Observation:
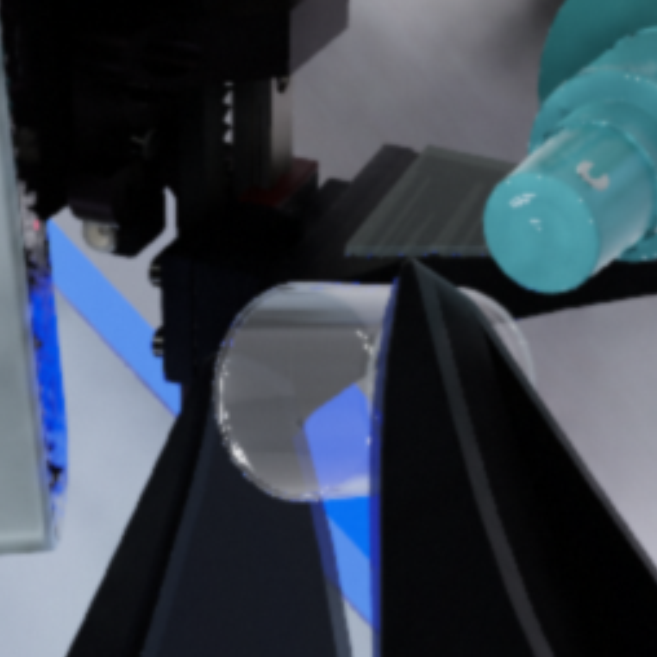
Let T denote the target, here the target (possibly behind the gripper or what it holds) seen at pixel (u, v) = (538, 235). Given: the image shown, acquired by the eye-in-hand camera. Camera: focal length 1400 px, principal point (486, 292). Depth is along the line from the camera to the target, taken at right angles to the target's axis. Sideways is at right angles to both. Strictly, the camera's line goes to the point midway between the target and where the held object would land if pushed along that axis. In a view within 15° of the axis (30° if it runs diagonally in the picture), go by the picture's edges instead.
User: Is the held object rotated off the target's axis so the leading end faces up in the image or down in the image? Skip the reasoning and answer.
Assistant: Down

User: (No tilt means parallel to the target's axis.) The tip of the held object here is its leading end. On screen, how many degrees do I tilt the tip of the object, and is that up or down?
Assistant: 22°, up

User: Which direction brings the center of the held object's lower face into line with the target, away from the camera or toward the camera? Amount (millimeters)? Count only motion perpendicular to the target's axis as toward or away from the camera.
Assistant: Toward, 6.5 mm

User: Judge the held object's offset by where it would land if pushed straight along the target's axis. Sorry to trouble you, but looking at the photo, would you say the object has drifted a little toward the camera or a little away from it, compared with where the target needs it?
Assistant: away

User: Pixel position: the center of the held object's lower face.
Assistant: (449, 387)

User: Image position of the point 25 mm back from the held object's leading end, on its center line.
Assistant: (293, 391)

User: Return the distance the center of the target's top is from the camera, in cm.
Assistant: 15.6 cm

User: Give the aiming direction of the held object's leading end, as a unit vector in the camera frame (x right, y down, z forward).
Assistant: [0.52, 0.04, 0.85]

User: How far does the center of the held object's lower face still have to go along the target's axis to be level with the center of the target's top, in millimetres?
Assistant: 20.6 mm

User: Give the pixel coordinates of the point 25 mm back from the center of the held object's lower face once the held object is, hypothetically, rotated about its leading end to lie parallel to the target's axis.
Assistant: (311, 516)

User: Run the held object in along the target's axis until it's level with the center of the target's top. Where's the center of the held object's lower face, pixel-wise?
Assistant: (537, 304)

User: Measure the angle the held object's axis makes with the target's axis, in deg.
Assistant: 26°
